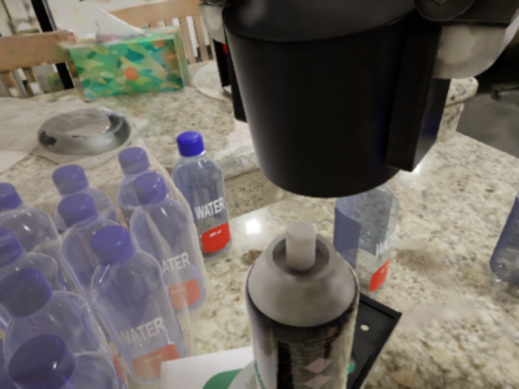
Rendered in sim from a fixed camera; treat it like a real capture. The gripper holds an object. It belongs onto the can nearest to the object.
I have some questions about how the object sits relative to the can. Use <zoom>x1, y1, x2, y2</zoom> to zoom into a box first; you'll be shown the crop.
<zoom>180, 20, 470, 310</zoom>
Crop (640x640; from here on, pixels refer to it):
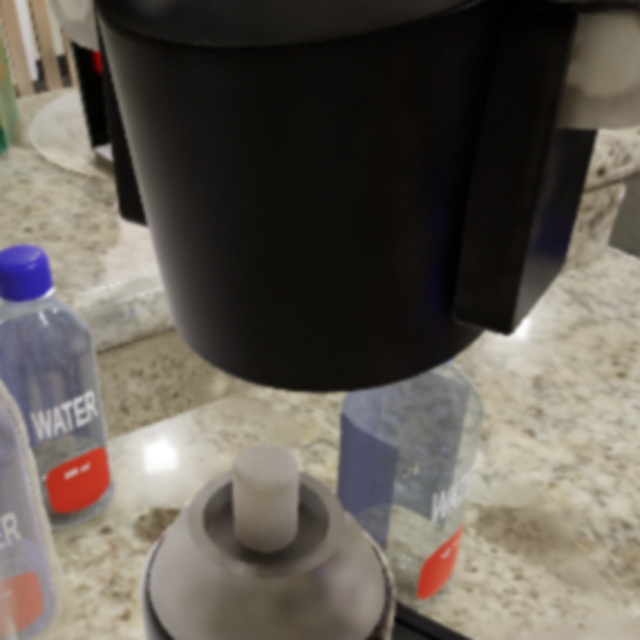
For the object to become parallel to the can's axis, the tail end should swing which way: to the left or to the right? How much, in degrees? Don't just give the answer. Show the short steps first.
Bottom at [329, 274]
30 mm back along its center line: [318, 92]
If it were straight, that would be at [339, 75]
The difference has a component of 21.9 px to the left
At about 7.71 px/mm, that's 21.9 / 7.71 = 2.8 mm
Its tail end leans asin(2.8 / 30) = 5° that way, so its bottom points to the right
=> 5 degrees right
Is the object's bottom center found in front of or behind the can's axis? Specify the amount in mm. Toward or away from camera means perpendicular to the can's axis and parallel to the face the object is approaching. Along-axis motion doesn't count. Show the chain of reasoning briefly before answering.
Bottom at [329, 274], can at [265, 461]
Gap along the axis ≈ 36.2 mm
Pushed straight on, it lands at [320, 451]
Its miss has a component of 12.6 px away from the viewer
Scale that way ≈ 3.64 px/mm
Offset = 12.6 / 3.64 = 3.5 mm
=> 3.5 mm behind
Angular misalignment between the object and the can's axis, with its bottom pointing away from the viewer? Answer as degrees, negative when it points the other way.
10
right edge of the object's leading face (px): [505, 262]
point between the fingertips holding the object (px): [321, 262]
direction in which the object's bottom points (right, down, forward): [0.18, 0.69, 0.70]
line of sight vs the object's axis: 52 degrees
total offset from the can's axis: 10.4 mm
